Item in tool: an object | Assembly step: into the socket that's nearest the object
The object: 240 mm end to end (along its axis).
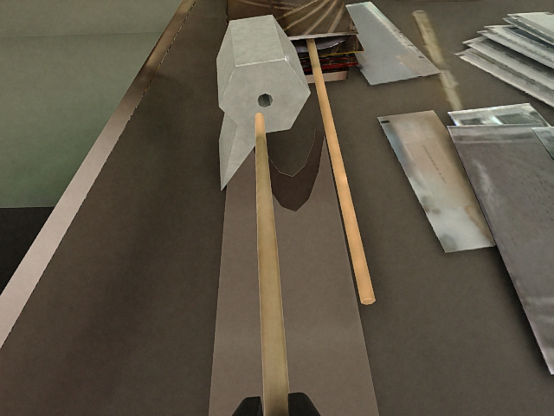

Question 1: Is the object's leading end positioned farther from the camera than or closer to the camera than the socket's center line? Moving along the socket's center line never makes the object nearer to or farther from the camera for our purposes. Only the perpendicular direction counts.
Closer
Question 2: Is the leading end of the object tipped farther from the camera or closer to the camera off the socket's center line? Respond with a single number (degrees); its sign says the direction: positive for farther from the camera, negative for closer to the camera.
1
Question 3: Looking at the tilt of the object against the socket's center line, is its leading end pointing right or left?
Right
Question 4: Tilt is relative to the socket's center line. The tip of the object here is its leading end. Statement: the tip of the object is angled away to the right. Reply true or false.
true
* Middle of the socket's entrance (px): x=265, y=100
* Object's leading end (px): x=259, y=114
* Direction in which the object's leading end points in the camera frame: [-0.07, -0.75, 0.66]
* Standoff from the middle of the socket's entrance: 16 mm
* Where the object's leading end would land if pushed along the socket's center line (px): x=255, y=90
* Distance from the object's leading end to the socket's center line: 6 mm
